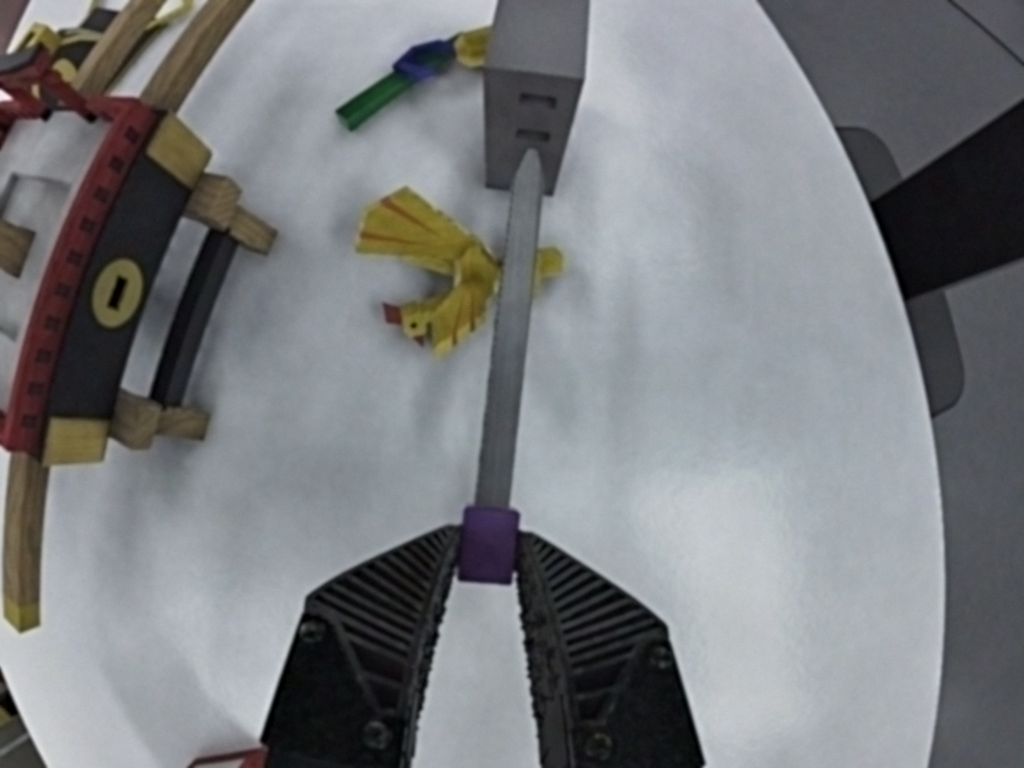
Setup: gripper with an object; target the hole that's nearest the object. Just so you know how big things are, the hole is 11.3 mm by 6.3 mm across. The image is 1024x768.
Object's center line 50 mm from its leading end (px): (515, 288)
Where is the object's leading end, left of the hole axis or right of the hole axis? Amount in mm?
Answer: Right, 0.3 mm
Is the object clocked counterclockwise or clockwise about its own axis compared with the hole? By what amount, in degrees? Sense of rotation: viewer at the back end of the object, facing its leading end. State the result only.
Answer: Clockwise, 5°
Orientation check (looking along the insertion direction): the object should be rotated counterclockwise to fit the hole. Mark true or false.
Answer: True
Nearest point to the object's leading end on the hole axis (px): (531, 145)
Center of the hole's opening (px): (532, 135)
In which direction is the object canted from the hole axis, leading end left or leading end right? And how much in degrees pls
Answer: 0°
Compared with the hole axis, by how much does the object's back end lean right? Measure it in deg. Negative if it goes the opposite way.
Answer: 0
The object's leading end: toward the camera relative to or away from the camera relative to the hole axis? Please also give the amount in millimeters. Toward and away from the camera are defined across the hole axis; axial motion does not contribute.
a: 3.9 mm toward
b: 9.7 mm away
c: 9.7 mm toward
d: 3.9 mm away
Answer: d
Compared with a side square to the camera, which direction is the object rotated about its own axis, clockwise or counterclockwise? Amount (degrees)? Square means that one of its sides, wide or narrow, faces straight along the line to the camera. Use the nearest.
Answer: Clockwise, 6°
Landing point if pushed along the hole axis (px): (532, 141)
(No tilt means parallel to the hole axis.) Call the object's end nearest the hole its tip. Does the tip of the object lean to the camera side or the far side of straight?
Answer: It leans to the far side, by 3°.
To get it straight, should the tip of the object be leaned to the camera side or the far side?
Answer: Lean it 3° to the camera side.
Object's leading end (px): (531, 151)
